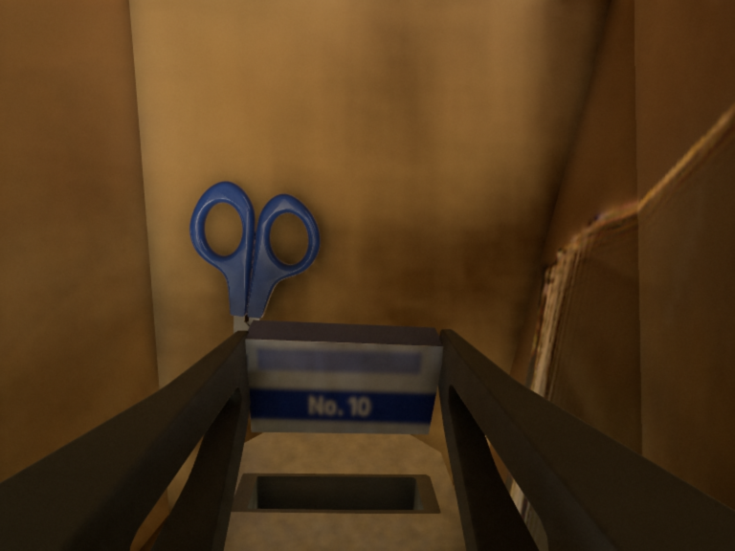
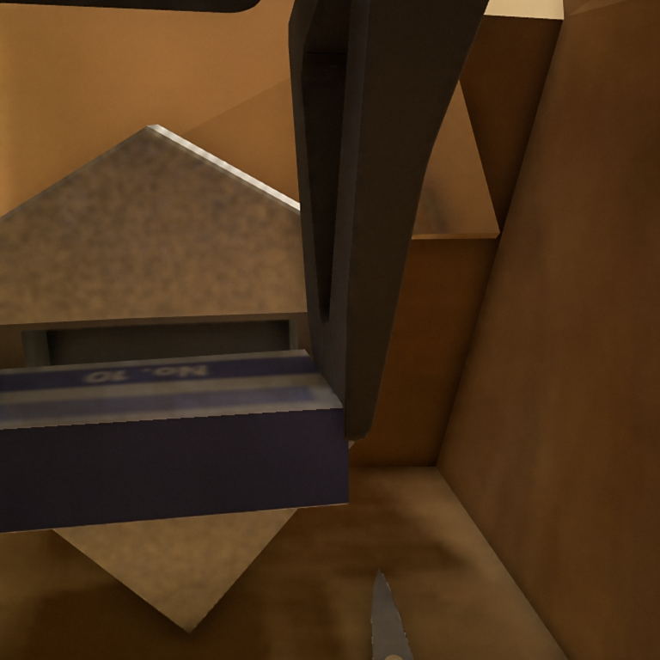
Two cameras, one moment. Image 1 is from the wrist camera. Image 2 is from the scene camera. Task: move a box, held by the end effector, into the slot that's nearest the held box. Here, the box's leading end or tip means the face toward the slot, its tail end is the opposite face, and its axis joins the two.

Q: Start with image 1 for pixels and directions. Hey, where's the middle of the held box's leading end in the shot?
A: (341, 420)
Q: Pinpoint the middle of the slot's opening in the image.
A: (337, 492)
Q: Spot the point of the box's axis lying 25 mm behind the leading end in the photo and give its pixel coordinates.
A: (345, 340)
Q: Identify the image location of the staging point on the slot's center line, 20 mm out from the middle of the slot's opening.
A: (339, 433)
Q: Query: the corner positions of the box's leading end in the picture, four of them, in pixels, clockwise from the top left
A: (259, 405), (421, 408), (429, 435), (250, 433)
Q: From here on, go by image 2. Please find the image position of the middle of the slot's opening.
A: (166, 359)
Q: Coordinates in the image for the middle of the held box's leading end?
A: (150, 398)
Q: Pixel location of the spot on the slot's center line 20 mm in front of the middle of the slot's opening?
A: (158, 400)
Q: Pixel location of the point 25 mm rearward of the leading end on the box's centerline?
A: (129, 467)
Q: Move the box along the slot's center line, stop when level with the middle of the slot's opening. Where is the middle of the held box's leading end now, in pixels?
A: (163, 344)
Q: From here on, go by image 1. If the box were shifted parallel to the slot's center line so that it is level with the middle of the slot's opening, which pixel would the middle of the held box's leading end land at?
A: (338, 499)
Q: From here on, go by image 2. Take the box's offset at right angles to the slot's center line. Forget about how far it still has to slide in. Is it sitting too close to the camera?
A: Yes
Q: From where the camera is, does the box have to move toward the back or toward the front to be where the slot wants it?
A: back
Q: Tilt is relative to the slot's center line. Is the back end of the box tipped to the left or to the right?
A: left
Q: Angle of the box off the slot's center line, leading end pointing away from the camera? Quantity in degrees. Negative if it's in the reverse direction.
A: 4.2
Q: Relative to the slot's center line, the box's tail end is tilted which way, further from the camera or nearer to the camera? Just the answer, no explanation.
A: Nearer
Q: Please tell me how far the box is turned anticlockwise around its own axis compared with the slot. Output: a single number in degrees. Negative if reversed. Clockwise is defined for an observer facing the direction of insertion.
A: 0.4
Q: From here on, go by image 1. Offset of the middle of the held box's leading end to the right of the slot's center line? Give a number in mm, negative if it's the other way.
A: 0
